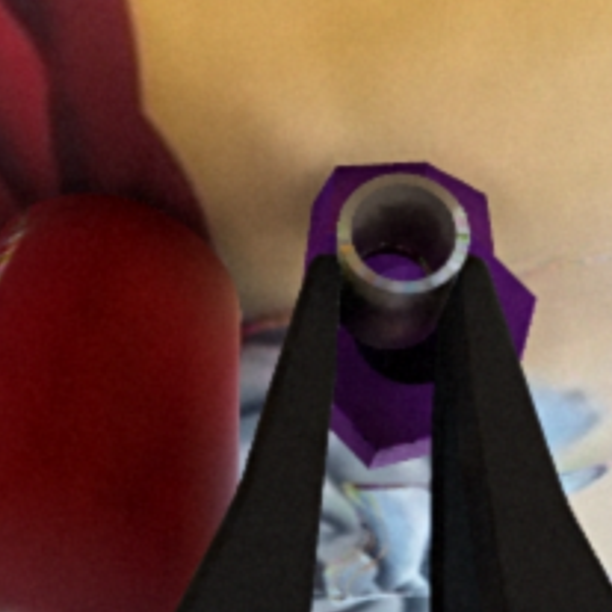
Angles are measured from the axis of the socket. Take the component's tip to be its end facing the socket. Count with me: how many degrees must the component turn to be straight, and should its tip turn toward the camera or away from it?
4 degrees, away from the camera.

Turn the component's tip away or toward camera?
away

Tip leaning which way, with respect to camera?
Toward the camera.

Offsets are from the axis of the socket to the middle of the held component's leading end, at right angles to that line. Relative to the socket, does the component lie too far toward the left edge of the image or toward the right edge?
It lies too far toward the left edge.

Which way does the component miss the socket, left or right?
left

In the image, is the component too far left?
Yes
